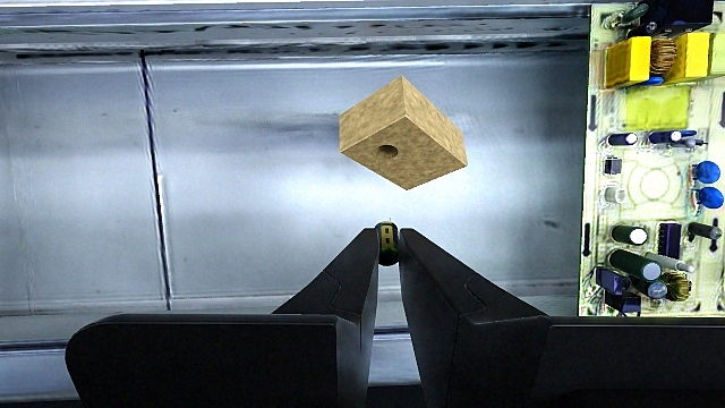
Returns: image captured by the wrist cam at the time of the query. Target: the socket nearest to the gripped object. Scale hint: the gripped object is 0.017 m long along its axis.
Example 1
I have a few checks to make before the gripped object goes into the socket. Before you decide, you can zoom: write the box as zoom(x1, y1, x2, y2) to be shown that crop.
zoom(280, 100, 480, 300)
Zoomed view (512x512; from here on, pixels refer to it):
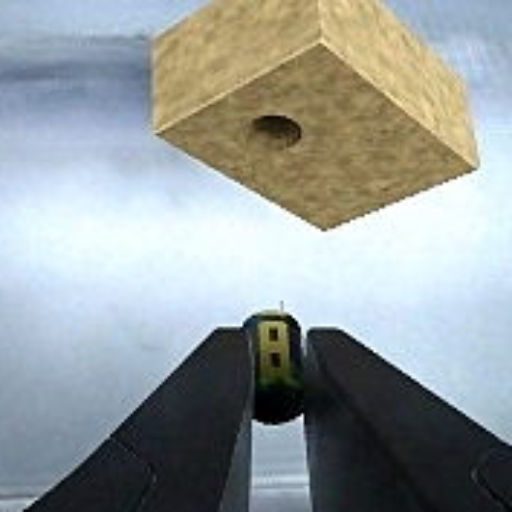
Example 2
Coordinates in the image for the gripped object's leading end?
x=269, y=311
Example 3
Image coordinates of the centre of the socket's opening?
x=270, y=134
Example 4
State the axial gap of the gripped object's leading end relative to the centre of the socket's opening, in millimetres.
31
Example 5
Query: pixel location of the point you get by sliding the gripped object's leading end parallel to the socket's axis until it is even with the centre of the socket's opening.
x=257, y=125
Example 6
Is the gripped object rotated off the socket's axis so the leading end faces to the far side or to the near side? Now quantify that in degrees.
26° to the far side
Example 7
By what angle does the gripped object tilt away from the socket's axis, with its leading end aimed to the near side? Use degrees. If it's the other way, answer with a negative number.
-26
